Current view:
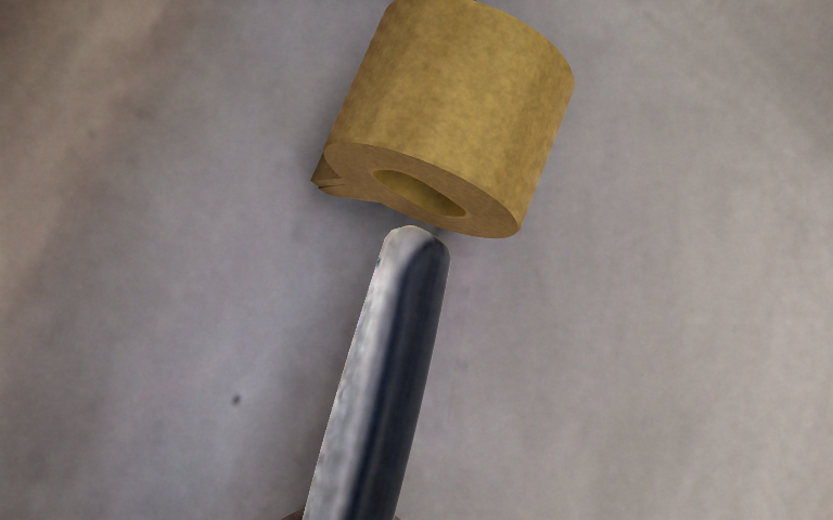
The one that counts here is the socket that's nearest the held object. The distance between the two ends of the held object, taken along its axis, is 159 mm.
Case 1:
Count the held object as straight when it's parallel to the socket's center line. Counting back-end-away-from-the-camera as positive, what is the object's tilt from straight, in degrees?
-9 degrees
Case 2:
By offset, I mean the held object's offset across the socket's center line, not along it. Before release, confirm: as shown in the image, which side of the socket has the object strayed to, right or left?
Right
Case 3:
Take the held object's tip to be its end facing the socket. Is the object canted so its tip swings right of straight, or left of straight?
Left
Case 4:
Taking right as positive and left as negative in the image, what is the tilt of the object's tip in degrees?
-7°
